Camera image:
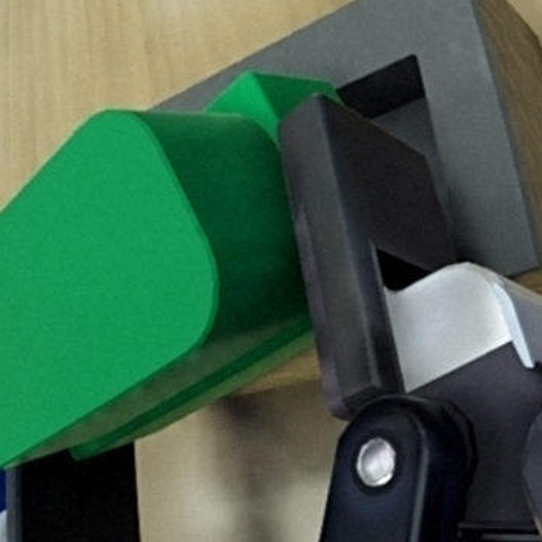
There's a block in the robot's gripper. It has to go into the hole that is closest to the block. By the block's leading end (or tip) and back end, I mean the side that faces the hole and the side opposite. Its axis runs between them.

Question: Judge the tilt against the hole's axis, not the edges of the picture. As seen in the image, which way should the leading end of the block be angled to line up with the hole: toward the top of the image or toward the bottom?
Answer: bottom
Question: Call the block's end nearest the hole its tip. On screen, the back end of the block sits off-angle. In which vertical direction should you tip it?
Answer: Up
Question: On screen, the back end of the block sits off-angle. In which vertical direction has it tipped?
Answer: Down
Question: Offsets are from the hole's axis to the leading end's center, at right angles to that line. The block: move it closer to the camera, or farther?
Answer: Farther
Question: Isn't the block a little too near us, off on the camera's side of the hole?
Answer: Yes
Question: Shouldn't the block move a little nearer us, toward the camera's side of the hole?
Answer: No
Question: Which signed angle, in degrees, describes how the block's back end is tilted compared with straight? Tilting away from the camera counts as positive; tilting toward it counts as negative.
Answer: -7.5°
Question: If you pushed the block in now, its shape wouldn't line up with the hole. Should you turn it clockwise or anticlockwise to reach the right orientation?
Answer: Turn it clockwise.
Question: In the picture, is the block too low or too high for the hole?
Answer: It's too low in the picture.
